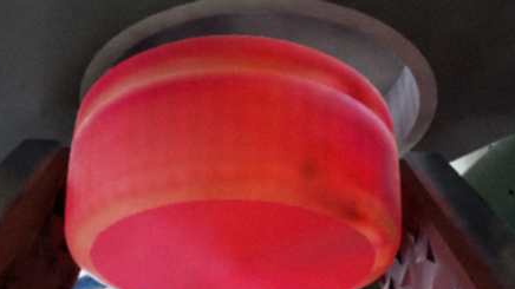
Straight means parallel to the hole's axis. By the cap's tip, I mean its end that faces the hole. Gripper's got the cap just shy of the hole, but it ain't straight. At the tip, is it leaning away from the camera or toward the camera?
Away

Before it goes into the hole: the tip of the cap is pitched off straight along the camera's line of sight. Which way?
Away from the lens

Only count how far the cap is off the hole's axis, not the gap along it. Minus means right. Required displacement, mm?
-2.9 mm

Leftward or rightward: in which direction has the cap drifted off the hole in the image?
Leftward
